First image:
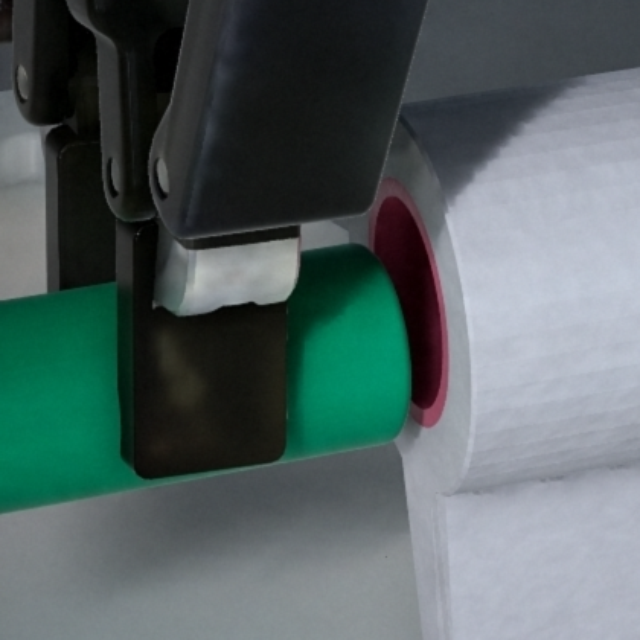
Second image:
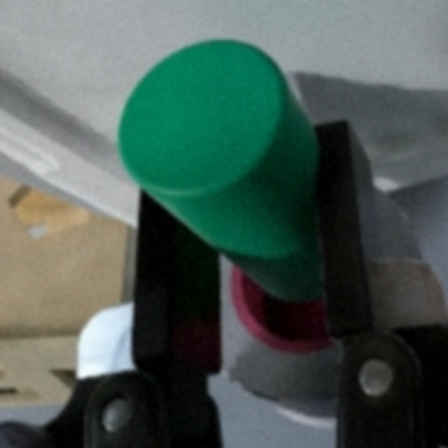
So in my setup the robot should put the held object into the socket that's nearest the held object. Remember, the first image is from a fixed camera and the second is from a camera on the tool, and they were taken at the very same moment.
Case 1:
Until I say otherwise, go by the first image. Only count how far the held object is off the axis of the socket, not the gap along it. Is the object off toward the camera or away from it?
away
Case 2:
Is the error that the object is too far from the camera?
Yes
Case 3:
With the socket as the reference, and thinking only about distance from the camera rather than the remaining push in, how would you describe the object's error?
Further from the camera than the target
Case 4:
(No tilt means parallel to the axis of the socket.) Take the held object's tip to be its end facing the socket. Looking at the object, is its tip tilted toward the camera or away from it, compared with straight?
away
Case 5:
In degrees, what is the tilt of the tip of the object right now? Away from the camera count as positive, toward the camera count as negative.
+4°
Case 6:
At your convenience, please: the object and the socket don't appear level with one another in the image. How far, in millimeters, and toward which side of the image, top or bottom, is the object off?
Toward the bottom, 5 mm
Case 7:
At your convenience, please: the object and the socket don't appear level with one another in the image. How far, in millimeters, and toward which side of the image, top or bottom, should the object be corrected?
Toward the top, 5 mm
